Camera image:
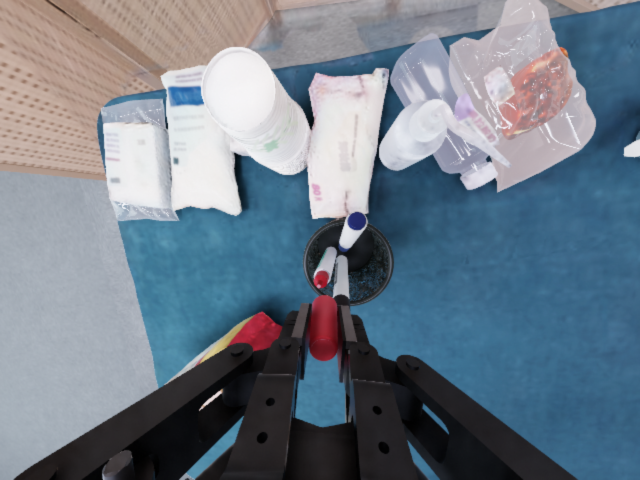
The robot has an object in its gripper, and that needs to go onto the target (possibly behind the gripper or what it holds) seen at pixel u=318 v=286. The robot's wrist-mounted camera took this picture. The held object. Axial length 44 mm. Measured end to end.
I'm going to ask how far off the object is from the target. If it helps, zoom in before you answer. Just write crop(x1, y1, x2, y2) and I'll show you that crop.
crop(270, 260, 370, 360)
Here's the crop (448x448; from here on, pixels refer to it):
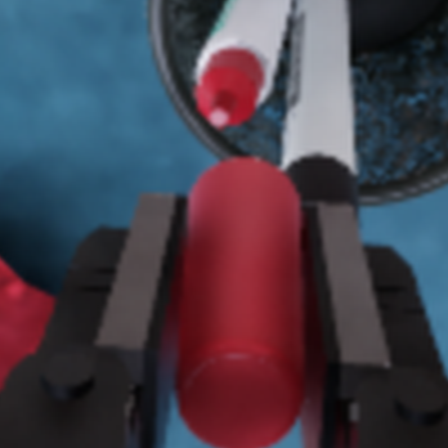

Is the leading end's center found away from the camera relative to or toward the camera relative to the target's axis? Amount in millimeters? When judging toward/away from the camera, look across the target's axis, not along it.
Away, 1 mm

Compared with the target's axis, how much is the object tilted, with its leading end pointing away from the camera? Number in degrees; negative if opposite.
1

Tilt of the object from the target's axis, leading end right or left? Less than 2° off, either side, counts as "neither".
Left

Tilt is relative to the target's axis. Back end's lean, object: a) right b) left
a

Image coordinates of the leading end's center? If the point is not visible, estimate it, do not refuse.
x=244, y=209

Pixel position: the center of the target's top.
x=218, y=118

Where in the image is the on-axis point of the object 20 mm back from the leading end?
x=242, y=281

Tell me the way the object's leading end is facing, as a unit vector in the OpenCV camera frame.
[0.03, -0.17, 0.98]

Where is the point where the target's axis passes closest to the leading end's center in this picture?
x=199, y=190

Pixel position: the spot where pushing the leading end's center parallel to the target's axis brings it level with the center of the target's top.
x=256, y=134
